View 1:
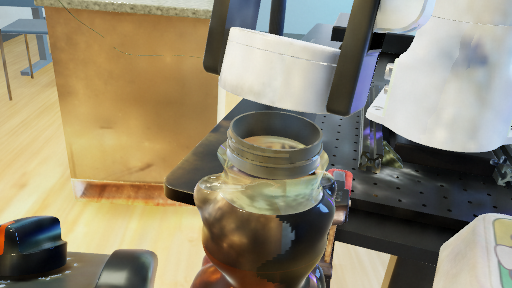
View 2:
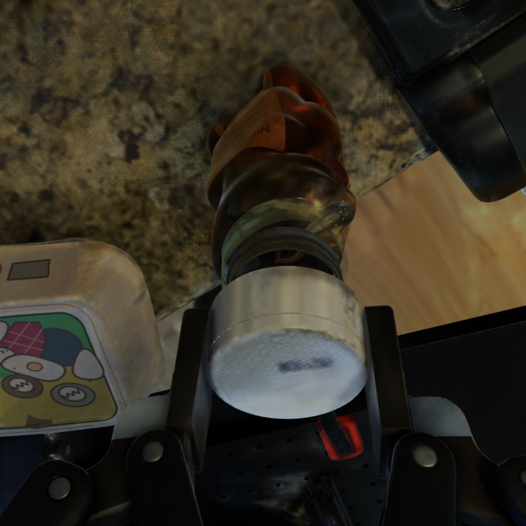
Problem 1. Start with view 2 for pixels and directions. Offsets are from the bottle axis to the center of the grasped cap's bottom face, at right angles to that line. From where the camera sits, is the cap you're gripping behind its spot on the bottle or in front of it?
In front
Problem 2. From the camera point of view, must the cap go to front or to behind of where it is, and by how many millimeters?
To behind, 1.6 mm
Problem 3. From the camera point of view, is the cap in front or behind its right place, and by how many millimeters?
In front, 1.6 mm
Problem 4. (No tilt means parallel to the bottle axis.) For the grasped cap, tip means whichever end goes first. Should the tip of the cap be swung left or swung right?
It should be swung left.
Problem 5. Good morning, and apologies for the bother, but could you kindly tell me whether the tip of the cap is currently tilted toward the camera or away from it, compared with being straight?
Toward
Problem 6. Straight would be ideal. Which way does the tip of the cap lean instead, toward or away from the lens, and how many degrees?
Toward the lens, 12°
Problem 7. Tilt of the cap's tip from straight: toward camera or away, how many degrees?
Toward, 12°
